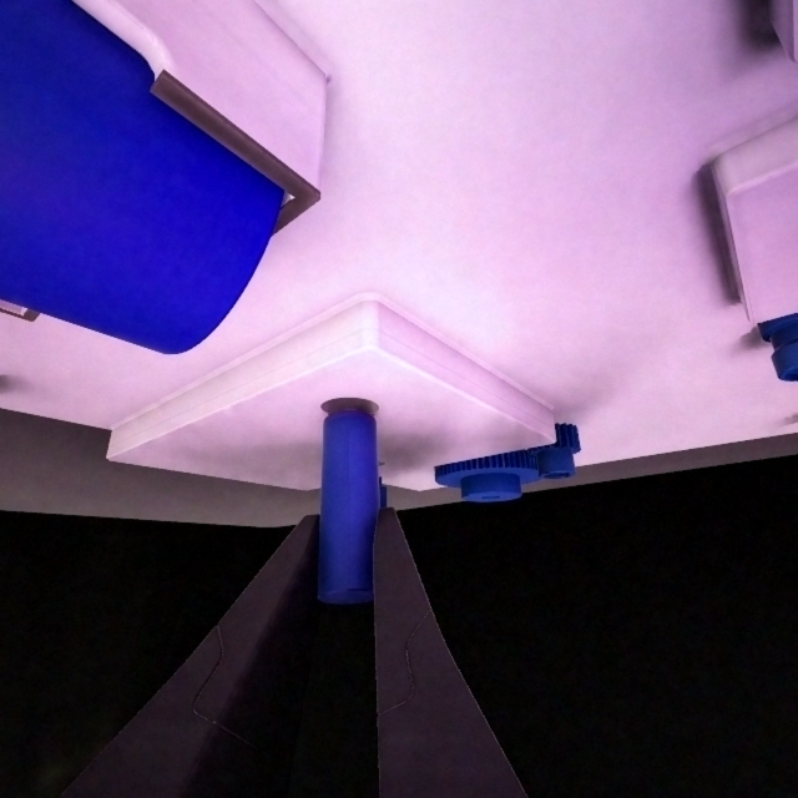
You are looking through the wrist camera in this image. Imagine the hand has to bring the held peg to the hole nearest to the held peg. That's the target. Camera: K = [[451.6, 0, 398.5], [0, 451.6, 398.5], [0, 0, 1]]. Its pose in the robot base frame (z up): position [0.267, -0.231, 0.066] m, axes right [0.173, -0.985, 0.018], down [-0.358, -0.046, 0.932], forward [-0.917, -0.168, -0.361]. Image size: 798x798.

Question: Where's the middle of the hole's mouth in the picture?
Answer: (350, 408)

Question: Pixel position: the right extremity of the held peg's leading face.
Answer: (376, 422)

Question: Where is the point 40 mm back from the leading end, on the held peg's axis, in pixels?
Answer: (350, 558)

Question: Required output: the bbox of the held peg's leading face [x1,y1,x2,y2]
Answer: [323, 408, 376, 435]

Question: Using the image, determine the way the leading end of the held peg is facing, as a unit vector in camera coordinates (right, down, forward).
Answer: [-0.07, -0.82, 0.56]

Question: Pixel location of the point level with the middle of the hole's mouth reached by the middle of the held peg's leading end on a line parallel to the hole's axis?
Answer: (350, 413)

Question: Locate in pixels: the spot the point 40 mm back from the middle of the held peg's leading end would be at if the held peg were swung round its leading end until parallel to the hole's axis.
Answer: (346, 563)

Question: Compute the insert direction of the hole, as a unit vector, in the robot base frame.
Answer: [0.00, 0.00, -1.00]

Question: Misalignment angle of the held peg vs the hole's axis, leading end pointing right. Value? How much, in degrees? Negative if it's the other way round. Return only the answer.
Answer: -1

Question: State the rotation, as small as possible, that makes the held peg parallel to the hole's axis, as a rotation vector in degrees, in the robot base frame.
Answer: [0, -13, 0]

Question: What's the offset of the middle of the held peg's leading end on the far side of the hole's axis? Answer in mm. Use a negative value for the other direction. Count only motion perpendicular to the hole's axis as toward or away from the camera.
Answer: 5.0

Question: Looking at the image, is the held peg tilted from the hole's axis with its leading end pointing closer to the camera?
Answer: No

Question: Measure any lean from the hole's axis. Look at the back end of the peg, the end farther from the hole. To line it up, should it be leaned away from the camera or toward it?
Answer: Away

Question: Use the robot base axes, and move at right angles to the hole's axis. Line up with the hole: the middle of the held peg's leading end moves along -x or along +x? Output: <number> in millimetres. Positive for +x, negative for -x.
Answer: 5.0
